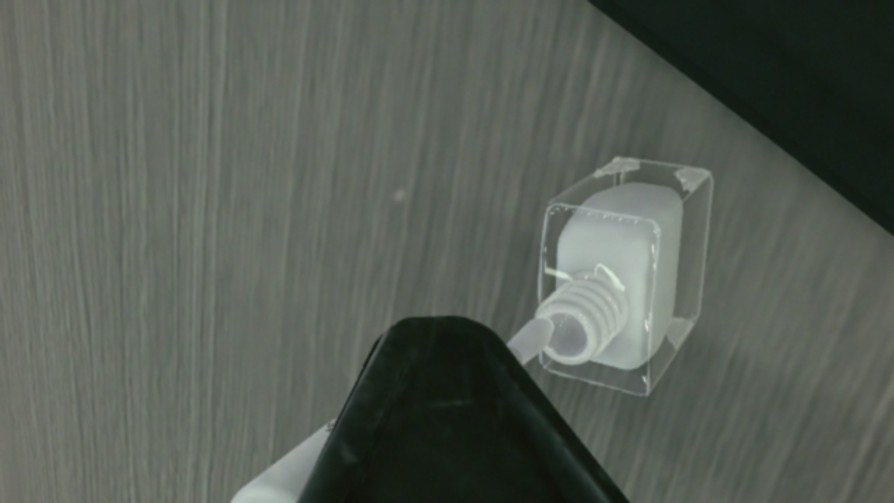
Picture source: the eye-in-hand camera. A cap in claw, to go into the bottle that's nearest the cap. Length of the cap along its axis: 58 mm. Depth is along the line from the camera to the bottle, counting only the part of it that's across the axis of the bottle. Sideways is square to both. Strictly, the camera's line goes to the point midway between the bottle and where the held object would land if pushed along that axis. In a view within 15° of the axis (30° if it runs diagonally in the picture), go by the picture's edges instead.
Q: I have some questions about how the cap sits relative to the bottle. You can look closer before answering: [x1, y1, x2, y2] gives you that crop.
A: [440, 190, 630, 380]
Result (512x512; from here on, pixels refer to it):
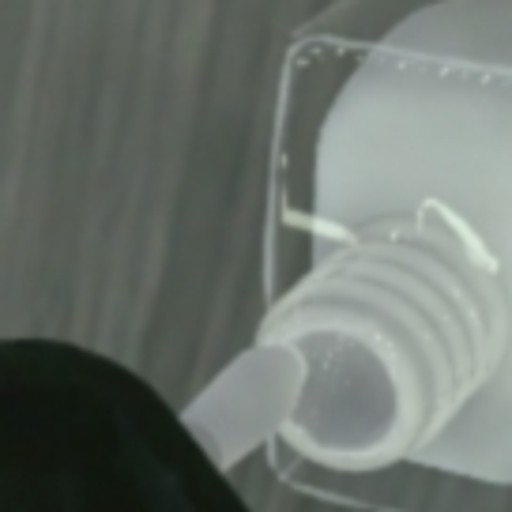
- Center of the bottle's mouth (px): (333, 392)
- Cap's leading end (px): (290, 363)
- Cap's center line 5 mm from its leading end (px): (248, 401)
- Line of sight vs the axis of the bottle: 35.8 degrees
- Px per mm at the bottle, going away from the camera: 14.3
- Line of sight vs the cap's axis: 35.5 degrees
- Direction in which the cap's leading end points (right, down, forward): [0.52, -0.32, 0.79]
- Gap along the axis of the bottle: 7.0 mm
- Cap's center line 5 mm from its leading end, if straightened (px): (249, 403)
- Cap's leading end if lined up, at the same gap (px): (280, 445)
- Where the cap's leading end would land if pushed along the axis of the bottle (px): (343, 313)
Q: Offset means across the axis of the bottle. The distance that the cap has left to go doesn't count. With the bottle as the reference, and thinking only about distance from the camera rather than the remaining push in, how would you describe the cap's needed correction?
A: Further from the camera
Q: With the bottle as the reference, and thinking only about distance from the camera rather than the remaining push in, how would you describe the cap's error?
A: Closer to the camera than the target
